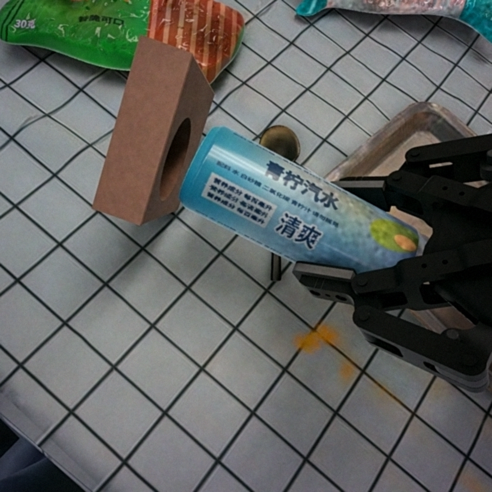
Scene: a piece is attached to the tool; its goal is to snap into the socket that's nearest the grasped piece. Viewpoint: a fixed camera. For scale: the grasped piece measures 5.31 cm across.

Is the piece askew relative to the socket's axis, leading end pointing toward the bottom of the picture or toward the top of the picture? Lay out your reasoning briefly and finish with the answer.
Leading end at [196, 163]
50 mm back along its center line: [271, 202]
If it were straight, that would be at [276, 191]
The difference has a component of 11.6 px toward the bottom of the picture
At about 1.69 px/mm, that's 11.6 / 1.69 = 6.9 mm
Its rear end leans asin(6.9 / 50) = 8° that way, so its leading end points toward the top of the picture
Answer: up
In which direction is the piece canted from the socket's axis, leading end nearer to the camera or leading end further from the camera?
nearer
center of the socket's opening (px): [175, 160]
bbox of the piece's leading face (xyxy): [177, 125, 214, 199]
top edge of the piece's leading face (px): [214, 125]
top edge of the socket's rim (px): [189, 118]
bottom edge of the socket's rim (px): [163, 200]
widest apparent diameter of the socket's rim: 86 px
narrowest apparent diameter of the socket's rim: 18 px
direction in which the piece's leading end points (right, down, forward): [-0.89, -0.45, -0.09]
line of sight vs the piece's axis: 84 deg
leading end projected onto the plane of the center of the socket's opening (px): [170, 154]
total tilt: 8 deg
